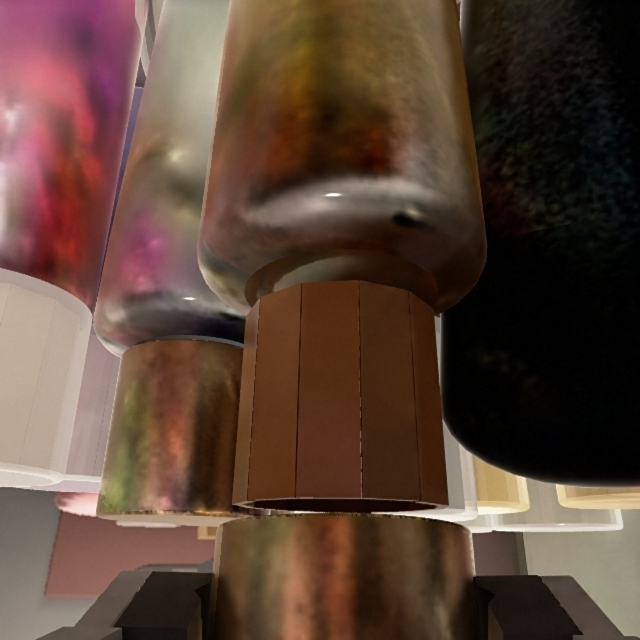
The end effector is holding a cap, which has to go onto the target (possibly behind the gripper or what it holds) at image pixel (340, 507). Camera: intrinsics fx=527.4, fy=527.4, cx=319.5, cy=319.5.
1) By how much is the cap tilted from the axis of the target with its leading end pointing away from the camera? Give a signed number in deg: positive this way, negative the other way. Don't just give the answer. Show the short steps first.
If it were straight, the cap would be seen about 89° from end-on
It's seen about 83° from end-on
Its rear end leans 89 - 83 = 6° nearer to the camera, so its leading end points further from the camera
Answer: 6
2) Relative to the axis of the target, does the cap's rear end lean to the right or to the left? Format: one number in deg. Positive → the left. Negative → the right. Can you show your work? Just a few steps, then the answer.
Leading end at (342, 531)
10 mm back along its center line: (343, 602)
If it were straight, that would be at (343, 601)
The difference has a component of 0.4 px to the left
At about 6.56 px/mm, that's 0.4 / 6.56 = 0.1 mm
Its rear end leans asin(0.1 / 10) = 1° that way, so its leading end points to the right
Answer: 1
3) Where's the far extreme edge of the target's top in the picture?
(340, 513)
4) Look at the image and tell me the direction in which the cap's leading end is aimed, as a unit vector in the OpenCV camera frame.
[0.02, -0.88, 0.48]
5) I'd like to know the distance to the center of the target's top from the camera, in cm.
9.0 cm
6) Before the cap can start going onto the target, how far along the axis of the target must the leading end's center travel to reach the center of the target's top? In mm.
3.5 mm
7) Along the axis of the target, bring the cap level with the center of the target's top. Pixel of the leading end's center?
(342, 508)
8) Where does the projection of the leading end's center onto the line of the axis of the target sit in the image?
(340, 531)
